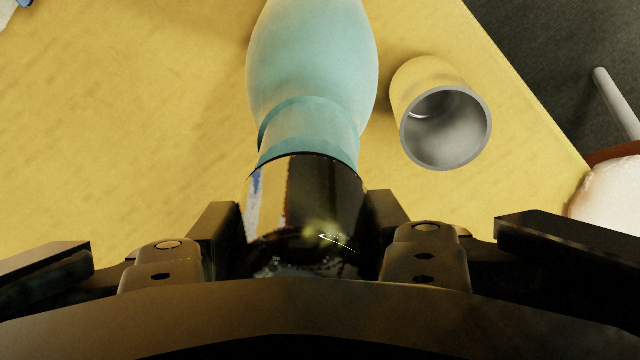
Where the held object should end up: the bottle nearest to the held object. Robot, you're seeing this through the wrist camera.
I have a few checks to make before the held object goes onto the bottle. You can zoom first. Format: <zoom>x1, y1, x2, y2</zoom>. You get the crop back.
<zoom>200, 110, 420, 330</zoom>
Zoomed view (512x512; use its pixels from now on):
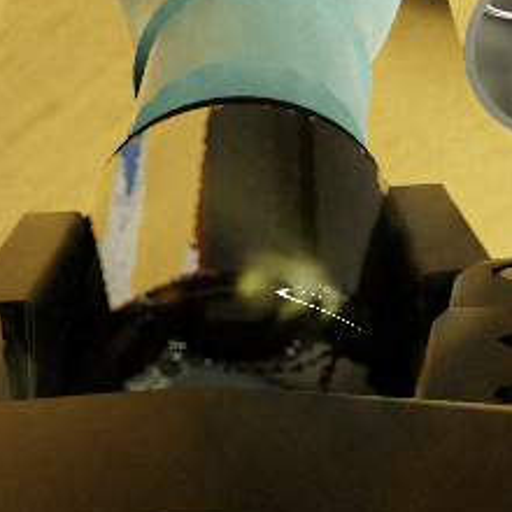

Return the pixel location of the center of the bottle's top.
(245, 175)

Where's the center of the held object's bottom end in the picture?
(242, 222)

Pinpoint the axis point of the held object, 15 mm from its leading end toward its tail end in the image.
(240, 303)

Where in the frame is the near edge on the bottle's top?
(251, 59)

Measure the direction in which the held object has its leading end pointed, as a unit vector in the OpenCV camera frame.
[-0.01, -0.57, 0.82]

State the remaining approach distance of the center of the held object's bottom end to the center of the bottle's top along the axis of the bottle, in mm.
12.6 mm

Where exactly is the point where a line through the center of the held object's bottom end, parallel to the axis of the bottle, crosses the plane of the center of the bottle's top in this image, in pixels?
(244, 173)

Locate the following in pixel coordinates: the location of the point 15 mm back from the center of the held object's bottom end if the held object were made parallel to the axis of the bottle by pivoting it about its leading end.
(238, 289)

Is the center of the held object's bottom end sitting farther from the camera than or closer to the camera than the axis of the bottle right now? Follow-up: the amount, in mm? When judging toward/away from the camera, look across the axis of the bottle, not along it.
0.2 mm closer

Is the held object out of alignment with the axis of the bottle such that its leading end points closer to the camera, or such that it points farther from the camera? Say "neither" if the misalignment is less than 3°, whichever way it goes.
closer

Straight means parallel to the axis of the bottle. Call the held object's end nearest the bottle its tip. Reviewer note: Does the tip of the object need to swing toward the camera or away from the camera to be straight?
The tip needs to swing 7° away from the camera.

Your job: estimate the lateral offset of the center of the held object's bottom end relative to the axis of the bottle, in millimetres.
0.3
